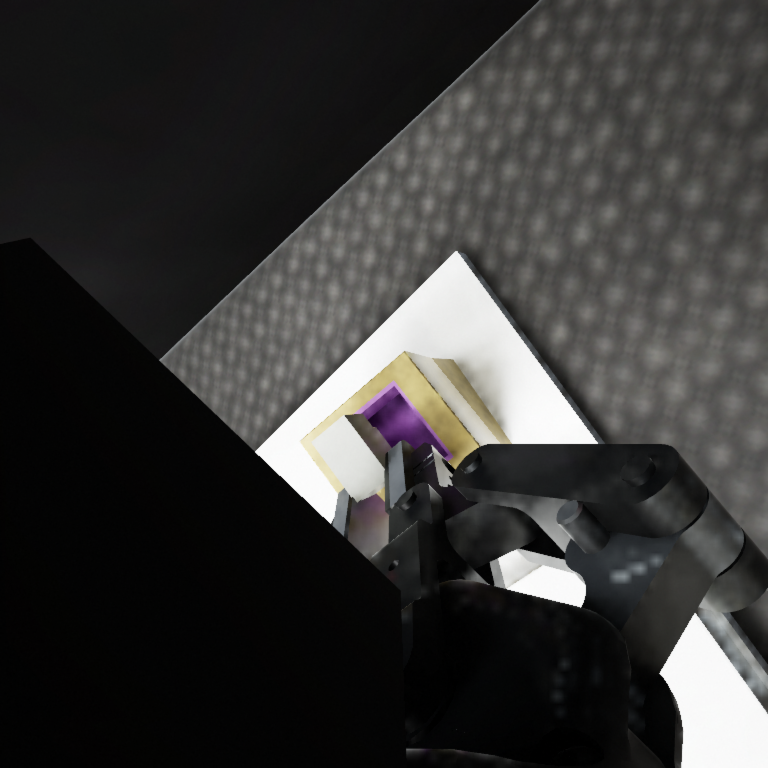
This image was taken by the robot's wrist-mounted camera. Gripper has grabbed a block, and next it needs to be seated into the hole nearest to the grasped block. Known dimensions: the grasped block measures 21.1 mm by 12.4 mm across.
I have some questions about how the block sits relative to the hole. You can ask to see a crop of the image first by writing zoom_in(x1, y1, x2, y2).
zoom_in(220, 290, 490, 560)
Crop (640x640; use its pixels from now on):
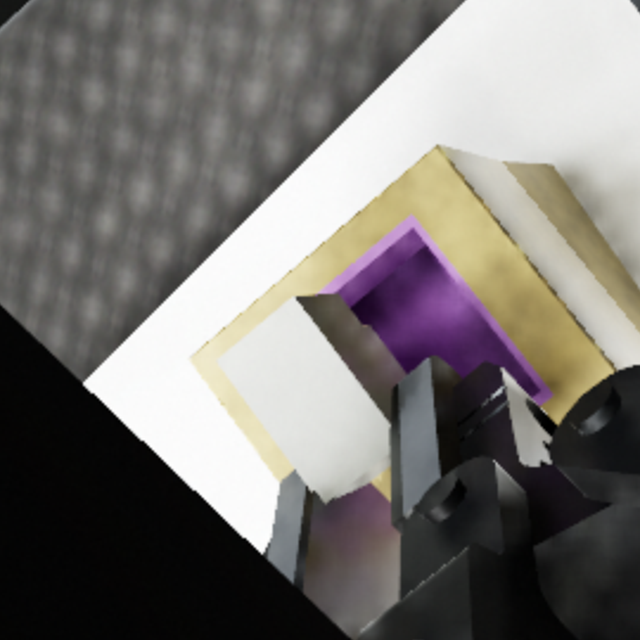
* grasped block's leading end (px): [375, 382]
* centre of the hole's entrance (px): [422, 351]
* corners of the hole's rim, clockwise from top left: [309, 313], [412, 226], [541, 390], [433, 477]
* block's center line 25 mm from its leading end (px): [311, 400]
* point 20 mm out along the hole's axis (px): [377, 360]
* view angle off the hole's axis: 16.0°
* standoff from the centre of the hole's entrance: 0.7 mm
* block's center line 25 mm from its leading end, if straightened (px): [310, 397]
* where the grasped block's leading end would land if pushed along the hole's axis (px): [376, 381]

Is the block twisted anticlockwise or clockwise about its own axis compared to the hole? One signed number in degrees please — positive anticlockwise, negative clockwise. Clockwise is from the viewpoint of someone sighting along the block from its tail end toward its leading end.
-0.2

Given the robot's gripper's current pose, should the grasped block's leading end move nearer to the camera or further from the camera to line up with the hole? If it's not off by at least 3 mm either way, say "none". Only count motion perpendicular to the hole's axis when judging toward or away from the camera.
nearer

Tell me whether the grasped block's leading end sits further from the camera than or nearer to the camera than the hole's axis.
further
